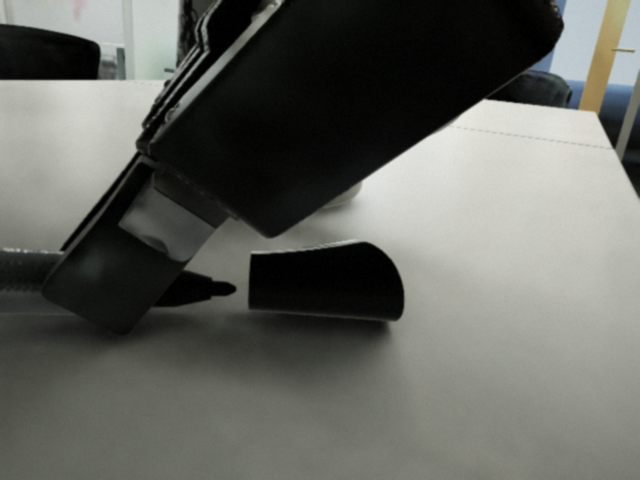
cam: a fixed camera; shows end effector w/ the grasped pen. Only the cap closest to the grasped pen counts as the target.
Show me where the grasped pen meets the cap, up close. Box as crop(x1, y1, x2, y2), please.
crop(150, 220, 270, 340)
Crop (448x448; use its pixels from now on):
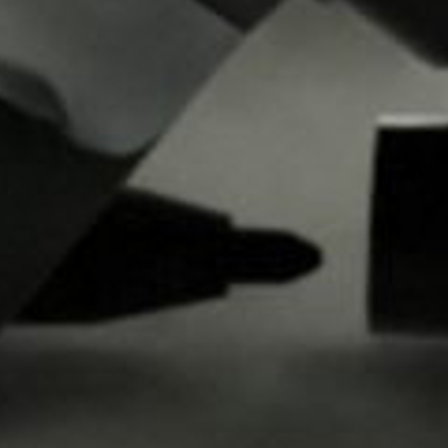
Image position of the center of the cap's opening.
[375, 226]
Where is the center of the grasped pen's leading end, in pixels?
[323, 258]
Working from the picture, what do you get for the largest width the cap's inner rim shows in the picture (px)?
193
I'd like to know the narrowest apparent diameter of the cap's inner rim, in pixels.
10
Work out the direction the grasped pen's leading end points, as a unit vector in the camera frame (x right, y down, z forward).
[0.95, 0.07, 0.31]
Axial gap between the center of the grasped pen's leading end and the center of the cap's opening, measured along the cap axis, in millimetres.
4 mm
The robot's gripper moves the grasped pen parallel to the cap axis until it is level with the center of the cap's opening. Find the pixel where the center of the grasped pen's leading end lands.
[376, 260]
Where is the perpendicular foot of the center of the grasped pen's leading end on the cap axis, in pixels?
[321, 224]
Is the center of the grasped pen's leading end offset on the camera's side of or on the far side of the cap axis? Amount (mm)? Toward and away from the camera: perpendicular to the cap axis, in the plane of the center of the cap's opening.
Unclear from this view: probably between 11 mm to the camera's side and 11 mm to the far side. A closer look or another angle would help.
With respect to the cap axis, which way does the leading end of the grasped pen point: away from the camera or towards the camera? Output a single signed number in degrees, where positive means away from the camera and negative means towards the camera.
13
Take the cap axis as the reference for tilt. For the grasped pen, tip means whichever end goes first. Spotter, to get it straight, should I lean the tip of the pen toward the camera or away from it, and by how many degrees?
Toward the camera, 13°
